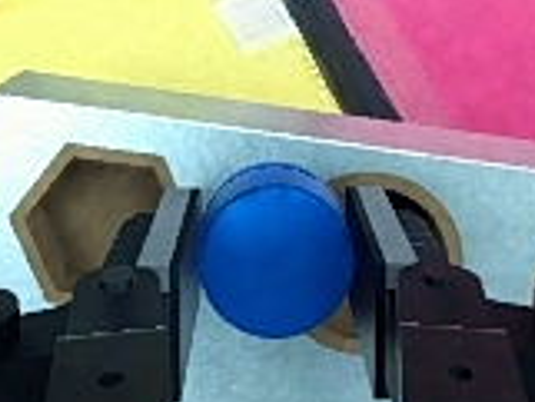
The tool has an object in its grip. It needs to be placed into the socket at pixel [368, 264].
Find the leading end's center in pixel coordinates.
(273, 232)

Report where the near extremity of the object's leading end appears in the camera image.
(263, 161)

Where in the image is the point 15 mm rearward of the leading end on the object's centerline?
(275, 260)

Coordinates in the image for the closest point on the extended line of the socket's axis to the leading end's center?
(371, 275)

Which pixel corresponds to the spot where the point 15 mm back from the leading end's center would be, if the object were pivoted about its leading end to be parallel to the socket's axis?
(274, 266)

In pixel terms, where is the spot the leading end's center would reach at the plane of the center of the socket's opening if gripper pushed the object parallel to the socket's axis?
(273, 223)

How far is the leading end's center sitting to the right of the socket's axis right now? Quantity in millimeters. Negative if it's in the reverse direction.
-19

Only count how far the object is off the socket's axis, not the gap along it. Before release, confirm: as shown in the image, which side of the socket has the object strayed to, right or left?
Left

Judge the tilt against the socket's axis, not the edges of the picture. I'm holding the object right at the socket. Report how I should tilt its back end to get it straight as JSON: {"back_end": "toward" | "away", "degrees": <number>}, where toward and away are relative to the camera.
{"back_end": "away", "degrees": 4}

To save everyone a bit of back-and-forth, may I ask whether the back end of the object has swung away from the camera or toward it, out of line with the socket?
Toward

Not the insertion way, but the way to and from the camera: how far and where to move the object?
12 mm farther from the camera

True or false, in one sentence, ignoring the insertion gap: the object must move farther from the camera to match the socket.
True, it must move farther from the camera.
